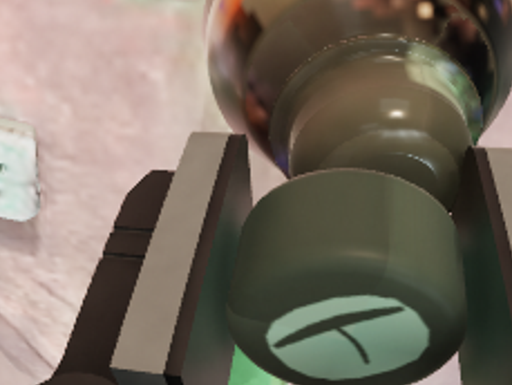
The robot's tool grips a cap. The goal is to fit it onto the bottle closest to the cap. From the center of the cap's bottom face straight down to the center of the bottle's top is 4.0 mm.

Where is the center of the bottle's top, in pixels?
(387, 194)

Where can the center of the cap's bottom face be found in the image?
(351, 246)

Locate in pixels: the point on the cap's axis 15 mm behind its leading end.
(349, 339)

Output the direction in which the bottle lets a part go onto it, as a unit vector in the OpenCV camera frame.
[-0.07, -0.65, 0.76]

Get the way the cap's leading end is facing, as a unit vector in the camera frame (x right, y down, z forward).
[0.02, -0.66, 0.75]

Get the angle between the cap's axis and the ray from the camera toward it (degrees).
47°

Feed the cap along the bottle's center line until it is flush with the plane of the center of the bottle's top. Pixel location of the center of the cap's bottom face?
(349, 225)

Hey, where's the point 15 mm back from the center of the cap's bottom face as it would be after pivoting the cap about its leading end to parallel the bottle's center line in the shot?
(360, 338)

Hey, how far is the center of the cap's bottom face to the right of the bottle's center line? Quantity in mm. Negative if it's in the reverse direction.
-6

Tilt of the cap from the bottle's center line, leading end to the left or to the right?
Right

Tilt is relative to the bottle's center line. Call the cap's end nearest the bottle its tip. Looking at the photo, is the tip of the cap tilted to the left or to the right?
To the right.

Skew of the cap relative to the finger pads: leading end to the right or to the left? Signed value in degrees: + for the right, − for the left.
0

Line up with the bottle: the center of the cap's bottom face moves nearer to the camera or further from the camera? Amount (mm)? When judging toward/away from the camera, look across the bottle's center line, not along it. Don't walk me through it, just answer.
Nearer, 5 mm

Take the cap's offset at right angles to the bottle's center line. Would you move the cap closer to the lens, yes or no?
Yes
